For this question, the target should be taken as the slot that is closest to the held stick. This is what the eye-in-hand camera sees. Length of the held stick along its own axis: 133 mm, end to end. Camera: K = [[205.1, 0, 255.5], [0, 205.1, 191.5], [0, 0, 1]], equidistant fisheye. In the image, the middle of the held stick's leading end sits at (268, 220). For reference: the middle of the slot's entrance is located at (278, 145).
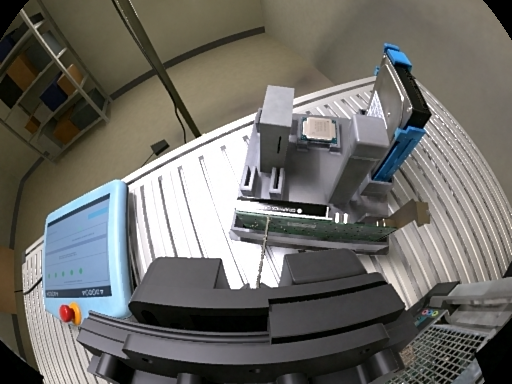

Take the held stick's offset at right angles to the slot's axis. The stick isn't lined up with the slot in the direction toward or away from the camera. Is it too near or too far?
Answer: Too near
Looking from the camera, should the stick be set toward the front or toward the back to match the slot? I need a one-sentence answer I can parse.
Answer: It should be set toward the back.
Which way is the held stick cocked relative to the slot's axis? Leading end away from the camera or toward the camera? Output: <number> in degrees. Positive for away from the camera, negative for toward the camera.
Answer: +5.0
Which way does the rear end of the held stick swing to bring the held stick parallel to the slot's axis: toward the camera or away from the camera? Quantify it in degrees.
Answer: 5.0 degrees away
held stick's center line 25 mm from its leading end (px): (263, 248)
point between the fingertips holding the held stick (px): (254, 286)
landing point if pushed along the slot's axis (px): (279, 141)
